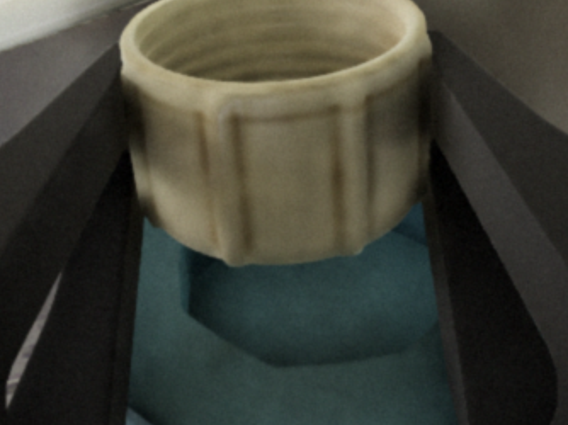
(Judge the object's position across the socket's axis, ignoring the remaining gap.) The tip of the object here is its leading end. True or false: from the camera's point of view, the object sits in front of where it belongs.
True
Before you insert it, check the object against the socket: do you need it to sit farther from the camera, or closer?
Farther
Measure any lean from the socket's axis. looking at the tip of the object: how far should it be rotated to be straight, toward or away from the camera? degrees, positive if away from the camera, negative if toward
+7°
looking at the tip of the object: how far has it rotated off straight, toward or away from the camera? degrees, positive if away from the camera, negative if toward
-7°
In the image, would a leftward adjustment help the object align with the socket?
No
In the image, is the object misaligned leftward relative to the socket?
Yes
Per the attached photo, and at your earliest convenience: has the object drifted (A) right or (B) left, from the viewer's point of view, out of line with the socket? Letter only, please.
B
